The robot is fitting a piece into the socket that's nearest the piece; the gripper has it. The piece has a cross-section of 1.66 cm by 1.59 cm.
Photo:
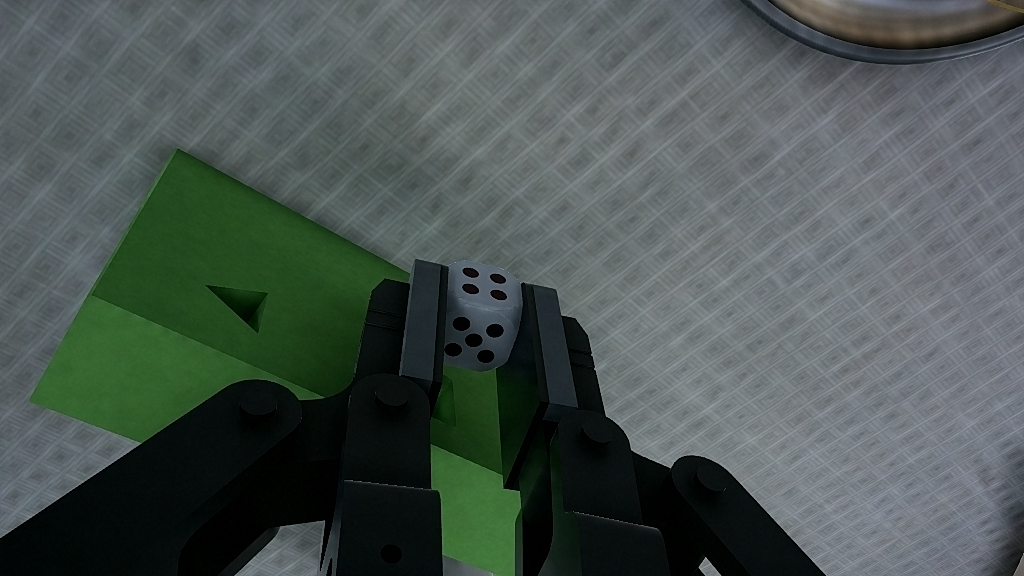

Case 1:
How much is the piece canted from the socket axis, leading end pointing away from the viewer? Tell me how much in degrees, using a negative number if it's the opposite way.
+12
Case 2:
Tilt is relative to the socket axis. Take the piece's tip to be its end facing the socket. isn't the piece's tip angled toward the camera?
no
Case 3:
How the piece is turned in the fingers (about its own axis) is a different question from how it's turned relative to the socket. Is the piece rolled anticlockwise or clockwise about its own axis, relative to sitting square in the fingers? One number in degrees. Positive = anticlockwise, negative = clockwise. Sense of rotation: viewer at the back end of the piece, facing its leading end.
0
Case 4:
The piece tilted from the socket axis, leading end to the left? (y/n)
no
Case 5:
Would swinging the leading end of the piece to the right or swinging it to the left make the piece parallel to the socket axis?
left
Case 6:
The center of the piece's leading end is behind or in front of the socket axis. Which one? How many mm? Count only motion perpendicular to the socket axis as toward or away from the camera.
in front, 3.5 mm
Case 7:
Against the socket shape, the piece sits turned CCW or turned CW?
CW
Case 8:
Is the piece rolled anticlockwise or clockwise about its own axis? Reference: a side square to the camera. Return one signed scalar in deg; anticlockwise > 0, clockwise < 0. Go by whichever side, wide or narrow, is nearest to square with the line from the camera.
+11
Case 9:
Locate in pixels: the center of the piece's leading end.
(463, 346)
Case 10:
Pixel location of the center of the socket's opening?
(422, 387)
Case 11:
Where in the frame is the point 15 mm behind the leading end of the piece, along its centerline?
(482, 290)
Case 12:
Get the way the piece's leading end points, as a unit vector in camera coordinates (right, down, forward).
[-0.28, 0.79, 0.54]
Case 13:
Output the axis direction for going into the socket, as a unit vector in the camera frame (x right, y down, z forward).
[-0.60, 0.70, 0.38]
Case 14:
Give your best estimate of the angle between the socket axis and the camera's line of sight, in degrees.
58°
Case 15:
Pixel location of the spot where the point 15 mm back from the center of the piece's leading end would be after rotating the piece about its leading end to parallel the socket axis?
(506, 296)
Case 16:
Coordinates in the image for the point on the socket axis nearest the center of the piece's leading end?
(465, 337)
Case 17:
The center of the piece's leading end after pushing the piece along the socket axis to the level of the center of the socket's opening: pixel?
(420, 397)
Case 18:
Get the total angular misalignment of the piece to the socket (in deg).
21°
